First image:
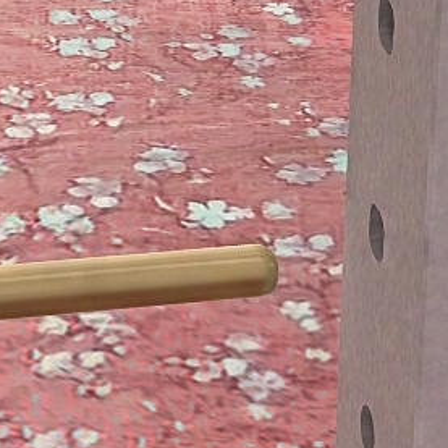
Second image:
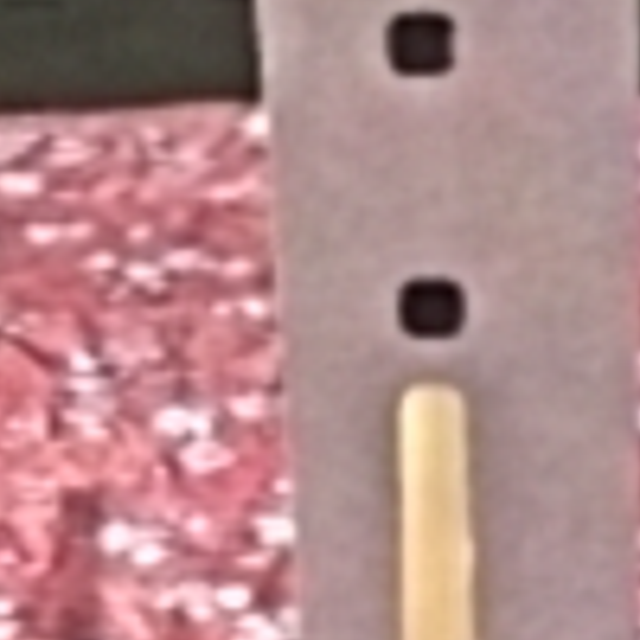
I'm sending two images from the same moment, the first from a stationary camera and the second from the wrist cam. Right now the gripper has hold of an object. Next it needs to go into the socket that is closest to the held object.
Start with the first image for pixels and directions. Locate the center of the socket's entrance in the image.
(376, 233)
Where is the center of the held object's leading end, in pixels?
(276, 268)
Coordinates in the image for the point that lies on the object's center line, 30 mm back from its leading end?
(67, 286)
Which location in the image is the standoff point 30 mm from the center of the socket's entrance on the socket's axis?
(169, 249)
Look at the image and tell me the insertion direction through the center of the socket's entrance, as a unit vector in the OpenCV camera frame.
[0.95, -0.08, 0.31]
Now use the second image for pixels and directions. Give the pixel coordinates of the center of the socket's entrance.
(432, 308)
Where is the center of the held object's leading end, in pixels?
(433, 403)
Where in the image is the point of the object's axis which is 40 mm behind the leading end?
(437, 597)
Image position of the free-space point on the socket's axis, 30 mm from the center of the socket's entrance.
(429, 439)
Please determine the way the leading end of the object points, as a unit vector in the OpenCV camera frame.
[0.07, -0.54, 0.84]
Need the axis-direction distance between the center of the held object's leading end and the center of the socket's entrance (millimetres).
14.5 mm
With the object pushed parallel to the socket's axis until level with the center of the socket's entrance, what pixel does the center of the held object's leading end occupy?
(434, 342)
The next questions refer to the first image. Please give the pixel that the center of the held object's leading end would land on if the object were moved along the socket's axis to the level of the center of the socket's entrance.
(375, 260)
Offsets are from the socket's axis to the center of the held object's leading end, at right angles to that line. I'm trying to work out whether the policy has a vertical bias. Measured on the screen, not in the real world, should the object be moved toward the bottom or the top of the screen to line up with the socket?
Top
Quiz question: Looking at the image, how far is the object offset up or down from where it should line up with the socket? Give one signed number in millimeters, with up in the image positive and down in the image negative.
-3.9 mm
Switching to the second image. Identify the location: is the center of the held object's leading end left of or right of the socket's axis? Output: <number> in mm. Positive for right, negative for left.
0.3
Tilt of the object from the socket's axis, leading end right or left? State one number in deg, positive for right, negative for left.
-1
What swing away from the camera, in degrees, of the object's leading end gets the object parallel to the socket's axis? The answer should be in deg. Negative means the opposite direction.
0
